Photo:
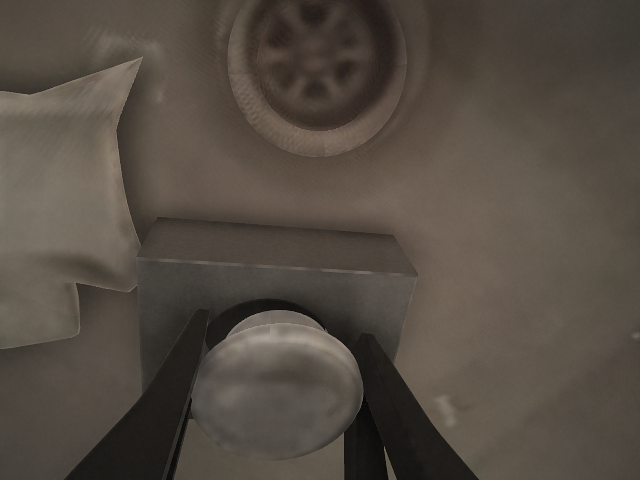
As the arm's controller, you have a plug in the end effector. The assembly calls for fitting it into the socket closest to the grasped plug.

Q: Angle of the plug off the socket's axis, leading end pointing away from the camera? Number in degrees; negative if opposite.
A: -1.0
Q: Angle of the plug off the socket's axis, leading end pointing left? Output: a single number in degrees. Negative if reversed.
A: -0.5
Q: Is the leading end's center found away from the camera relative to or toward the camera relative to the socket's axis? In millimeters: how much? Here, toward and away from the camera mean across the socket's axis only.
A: Toward, 2.9 mm
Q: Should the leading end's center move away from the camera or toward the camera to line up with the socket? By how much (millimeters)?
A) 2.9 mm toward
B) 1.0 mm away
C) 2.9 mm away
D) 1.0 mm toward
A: C
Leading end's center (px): (277, 354)
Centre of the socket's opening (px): (265, 353)
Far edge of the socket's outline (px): (267, 401)
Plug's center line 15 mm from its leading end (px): (278, 396)
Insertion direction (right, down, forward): [-0.12, -0.44, 0.89]
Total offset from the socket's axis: 4.2 mm
